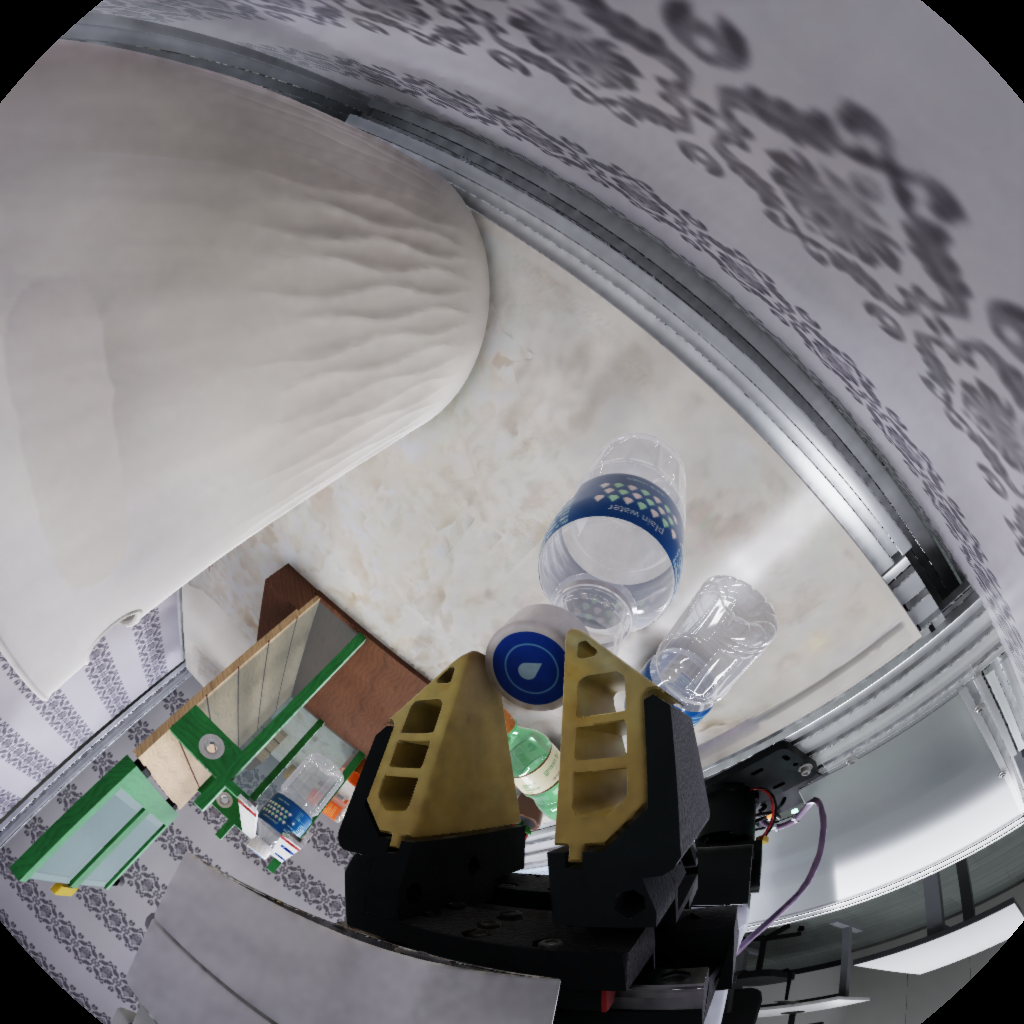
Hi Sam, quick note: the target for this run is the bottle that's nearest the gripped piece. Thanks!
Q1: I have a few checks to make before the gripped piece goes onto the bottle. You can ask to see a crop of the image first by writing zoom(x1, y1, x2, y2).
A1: zoom(470, 550, 680, 760)
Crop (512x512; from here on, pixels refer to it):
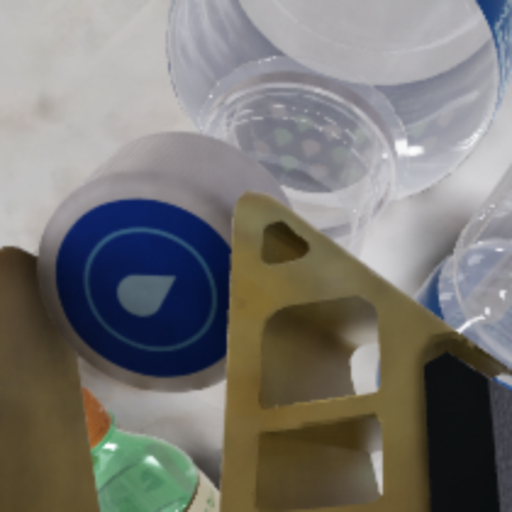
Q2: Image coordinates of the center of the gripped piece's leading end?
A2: (186, 240)
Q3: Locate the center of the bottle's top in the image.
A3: (272, 227)
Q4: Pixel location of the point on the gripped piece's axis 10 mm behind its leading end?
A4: (162, 272)
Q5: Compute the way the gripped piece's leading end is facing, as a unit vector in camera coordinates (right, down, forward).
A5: [0.36, -0.13, 0.92]
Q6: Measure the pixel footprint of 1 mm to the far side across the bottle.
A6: 5.3
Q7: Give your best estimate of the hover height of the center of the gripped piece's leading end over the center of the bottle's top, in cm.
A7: 1.1
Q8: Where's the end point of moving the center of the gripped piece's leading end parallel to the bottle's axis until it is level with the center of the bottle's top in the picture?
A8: (211, 188)
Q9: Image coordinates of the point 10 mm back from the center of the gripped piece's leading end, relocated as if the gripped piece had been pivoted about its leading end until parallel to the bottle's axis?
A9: (162, 291)
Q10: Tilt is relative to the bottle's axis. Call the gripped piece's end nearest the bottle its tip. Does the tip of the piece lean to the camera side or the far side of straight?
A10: It leans to the far side, by 16°.
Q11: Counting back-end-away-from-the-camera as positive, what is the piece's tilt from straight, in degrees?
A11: -16 degrees
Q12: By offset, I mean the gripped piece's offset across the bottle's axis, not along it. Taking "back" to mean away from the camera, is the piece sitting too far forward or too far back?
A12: too far forward
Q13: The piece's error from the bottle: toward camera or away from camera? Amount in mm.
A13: Toward camera, 2 mm.
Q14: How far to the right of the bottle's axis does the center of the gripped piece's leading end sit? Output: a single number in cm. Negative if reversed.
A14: -1.0
